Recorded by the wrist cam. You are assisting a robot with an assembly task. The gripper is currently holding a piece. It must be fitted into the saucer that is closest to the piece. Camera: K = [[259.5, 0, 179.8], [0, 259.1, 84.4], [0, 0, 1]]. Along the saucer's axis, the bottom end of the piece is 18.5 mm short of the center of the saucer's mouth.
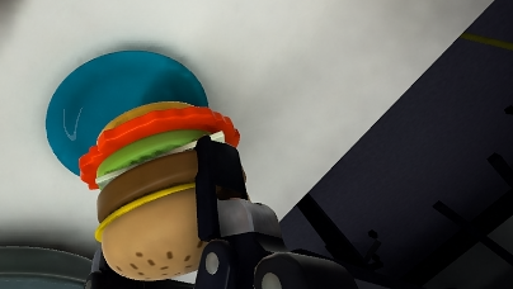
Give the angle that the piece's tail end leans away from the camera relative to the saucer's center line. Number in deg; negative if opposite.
+24
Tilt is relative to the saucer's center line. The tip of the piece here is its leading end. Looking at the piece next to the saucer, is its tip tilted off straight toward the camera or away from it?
Its tip is tilted off toward the camera.
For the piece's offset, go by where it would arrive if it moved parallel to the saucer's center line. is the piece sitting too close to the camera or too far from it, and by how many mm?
too close to the camera, 5.1 mm
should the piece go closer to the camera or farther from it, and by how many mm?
farther from the camera, 5.1 mm
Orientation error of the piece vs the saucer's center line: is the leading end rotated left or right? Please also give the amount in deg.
Left, 1°
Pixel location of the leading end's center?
(153, 132)
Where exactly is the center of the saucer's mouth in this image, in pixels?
(133, 125)
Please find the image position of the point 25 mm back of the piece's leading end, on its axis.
(163, 175)
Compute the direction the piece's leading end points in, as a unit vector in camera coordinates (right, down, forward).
[-0.25, -0.74, 0.62]
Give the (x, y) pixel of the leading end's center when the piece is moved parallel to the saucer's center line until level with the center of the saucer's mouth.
(149, 115)
